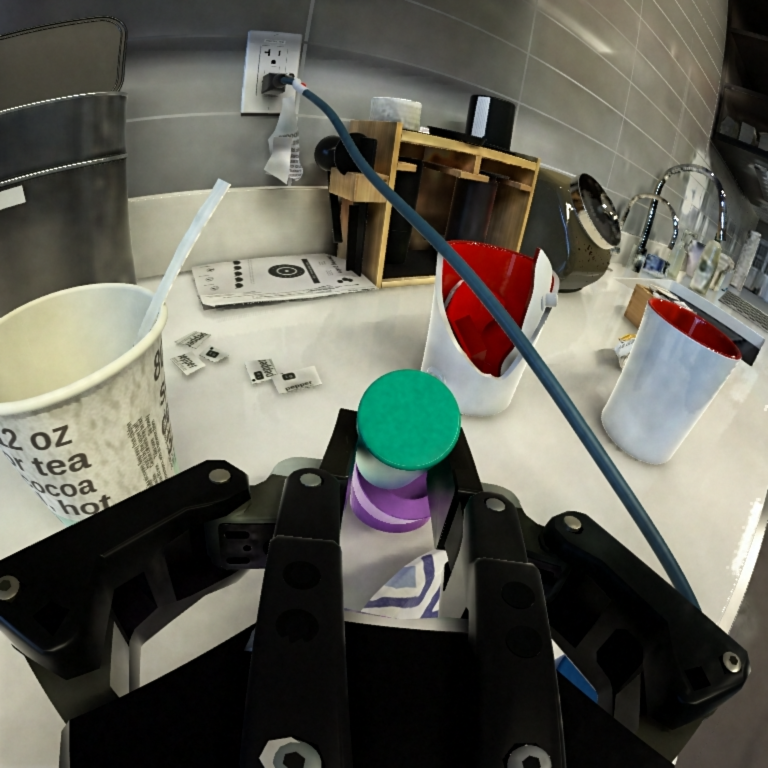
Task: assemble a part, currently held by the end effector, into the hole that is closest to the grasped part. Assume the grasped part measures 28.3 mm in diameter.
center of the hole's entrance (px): [411, 465]
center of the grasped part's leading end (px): [389, 455]
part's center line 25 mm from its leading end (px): [396, 443]
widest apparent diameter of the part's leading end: 68 px
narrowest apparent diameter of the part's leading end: 66 px
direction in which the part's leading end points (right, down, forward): [-0.08, 0.35, 0.94]
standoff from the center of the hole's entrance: 3.6 mm
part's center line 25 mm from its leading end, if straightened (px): [398, 440]
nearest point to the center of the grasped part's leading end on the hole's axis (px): [412, 463]
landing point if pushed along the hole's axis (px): [388, 457]
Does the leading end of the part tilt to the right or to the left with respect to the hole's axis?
right
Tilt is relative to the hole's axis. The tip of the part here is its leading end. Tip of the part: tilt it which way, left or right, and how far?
2° to the left
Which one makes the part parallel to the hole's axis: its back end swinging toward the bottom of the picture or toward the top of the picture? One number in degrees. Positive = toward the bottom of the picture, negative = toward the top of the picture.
-3
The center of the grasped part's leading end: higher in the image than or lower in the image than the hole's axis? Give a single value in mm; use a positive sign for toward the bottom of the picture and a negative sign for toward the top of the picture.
-3.1
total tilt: 4 deg
